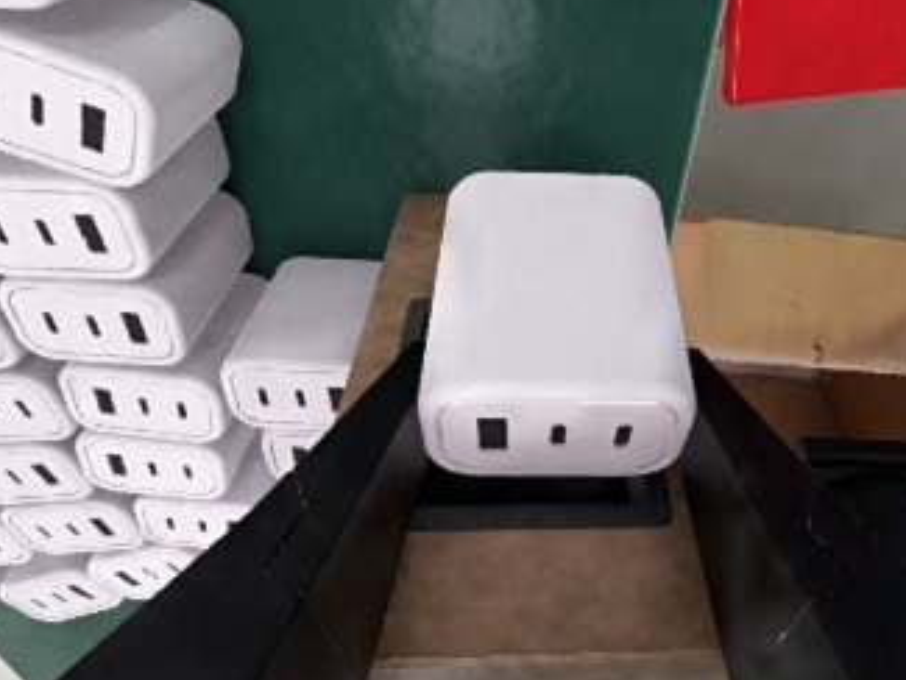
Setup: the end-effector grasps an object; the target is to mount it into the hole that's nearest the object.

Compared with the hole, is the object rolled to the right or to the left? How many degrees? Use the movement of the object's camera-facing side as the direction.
1 degree left
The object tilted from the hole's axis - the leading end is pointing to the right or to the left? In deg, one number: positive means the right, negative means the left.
-1
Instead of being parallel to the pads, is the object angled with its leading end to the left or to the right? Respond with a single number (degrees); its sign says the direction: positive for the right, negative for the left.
-1
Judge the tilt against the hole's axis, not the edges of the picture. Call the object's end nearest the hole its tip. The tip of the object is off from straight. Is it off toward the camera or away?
away
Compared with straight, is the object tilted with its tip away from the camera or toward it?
It's tilted with its tip away from the camera.
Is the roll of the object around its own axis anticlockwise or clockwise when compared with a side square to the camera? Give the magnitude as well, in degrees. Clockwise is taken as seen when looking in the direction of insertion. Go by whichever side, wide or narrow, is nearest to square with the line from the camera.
4 degrees anticlockwise
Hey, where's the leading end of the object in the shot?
(551, 360)
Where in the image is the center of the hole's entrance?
(520, 392)
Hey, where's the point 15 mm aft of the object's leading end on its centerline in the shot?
(555, 315)
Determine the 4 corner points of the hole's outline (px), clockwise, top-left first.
(425, 310), (615, 311), (648, 503), (386, 507)
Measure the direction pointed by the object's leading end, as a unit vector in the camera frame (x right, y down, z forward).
[-0.06, 0.68, 0.73]
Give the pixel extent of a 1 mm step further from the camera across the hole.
3.4
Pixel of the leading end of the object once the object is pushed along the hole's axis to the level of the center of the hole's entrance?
(550, 394)
